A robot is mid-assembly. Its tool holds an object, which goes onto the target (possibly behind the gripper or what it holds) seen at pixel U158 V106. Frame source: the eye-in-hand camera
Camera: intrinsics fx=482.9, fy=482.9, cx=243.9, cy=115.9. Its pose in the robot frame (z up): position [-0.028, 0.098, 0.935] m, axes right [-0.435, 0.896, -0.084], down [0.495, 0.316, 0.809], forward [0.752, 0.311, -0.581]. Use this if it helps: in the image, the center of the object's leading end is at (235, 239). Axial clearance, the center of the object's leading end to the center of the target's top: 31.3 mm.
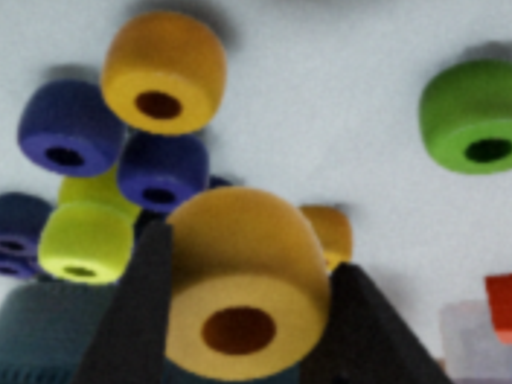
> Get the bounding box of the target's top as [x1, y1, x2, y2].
[101, 68, 214, 137]
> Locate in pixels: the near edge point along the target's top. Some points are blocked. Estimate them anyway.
(160, 70)
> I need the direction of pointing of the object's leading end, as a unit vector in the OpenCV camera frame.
[-0.05, -0.49, 0.87]
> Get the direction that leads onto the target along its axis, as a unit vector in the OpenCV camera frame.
[0.08, -0.81, 0.58]
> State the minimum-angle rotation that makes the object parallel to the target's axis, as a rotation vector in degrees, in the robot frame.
[-4, 26, 0]
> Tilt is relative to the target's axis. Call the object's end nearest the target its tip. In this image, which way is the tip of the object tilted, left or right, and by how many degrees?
Left, 3 degrees
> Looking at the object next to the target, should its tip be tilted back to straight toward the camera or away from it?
Its tip should be tilted back toward the camera.
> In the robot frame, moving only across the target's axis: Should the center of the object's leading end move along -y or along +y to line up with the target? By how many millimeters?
-y, 16.2 mm
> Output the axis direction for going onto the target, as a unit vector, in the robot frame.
[0.00, 0.00, -1.00]
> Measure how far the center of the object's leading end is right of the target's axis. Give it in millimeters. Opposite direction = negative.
+19.2
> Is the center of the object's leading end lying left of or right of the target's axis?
right
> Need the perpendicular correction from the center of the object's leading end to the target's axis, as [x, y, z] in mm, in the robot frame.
[13.2, -16.2, 0.0]
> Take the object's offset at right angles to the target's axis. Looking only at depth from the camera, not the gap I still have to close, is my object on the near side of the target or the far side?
It's on the near side.
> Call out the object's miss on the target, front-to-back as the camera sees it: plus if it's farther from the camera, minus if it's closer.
-8.1 mm
